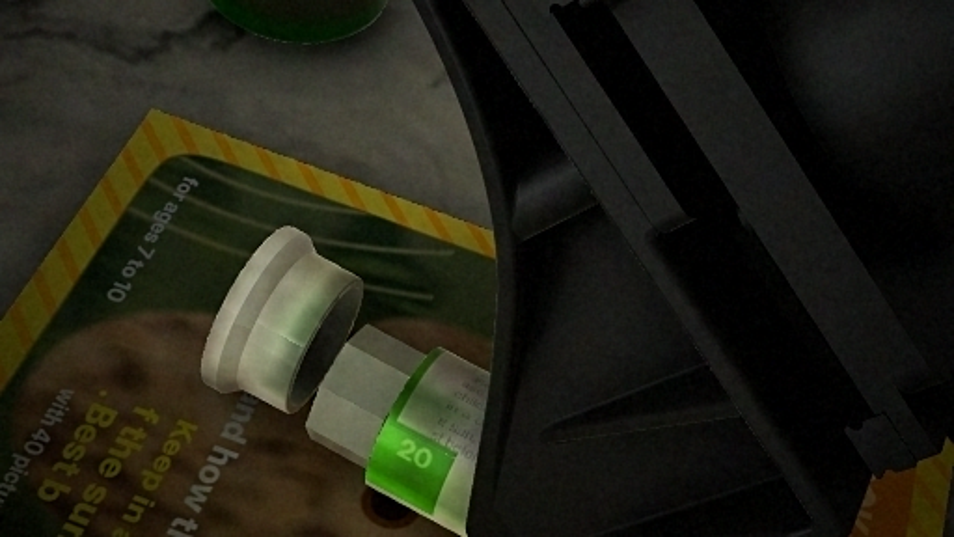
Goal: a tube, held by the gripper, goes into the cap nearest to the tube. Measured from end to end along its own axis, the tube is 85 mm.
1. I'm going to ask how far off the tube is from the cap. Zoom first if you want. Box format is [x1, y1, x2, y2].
[240, 210, 530, 500]
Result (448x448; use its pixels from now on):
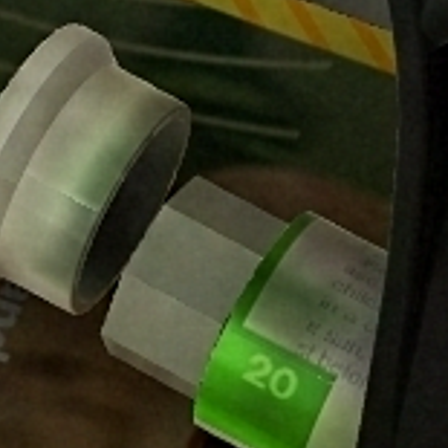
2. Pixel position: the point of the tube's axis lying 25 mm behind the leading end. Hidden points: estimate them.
(334, 361)
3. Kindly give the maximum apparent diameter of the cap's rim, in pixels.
209 px
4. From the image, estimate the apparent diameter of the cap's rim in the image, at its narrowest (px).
45 px
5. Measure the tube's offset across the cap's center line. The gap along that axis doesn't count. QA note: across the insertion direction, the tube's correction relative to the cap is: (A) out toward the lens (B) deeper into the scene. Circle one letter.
B
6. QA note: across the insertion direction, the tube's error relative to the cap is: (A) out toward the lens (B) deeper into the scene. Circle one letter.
A
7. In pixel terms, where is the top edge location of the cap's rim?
(183, 118)
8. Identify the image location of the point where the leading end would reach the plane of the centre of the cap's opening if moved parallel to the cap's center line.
(109, 240)
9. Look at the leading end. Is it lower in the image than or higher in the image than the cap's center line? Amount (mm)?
lower, 4.6 mm
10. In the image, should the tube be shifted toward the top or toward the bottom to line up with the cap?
Toward the top
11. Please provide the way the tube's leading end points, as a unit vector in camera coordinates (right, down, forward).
[-0.88, -0.45, 0.18]
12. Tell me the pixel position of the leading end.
(151, 264)
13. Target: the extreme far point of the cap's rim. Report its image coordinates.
(151, 221)
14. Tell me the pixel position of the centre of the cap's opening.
(132, 210)
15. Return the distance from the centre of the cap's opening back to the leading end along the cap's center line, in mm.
6.0 mm
